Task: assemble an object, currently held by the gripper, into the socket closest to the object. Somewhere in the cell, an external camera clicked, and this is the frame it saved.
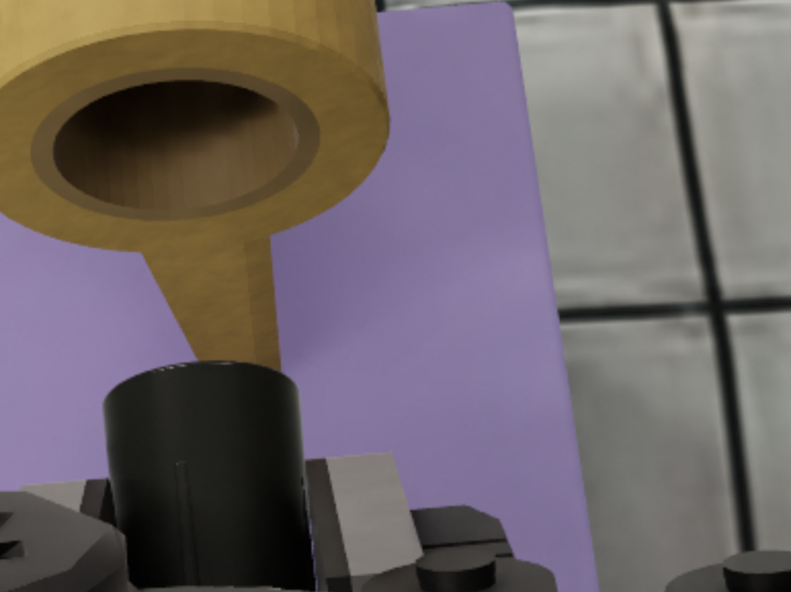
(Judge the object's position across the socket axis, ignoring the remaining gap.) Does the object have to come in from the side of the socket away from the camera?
No
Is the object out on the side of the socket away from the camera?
No
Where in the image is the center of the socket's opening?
(175, 147)
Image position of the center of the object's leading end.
(200, 397)
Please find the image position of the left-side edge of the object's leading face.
(102, 405)
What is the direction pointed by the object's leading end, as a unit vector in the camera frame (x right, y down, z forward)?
[-0.05, -0.85, 0.52]
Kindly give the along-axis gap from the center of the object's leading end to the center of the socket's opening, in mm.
25.5 mm
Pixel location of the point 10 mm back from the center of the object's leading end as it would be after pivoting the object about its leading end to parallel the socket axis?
(209, 512)
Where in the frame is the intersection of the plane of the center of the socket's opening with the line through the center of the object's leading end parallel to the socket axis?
(178, 128)
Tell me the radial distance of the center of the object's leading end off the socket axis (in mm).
3.0 mm
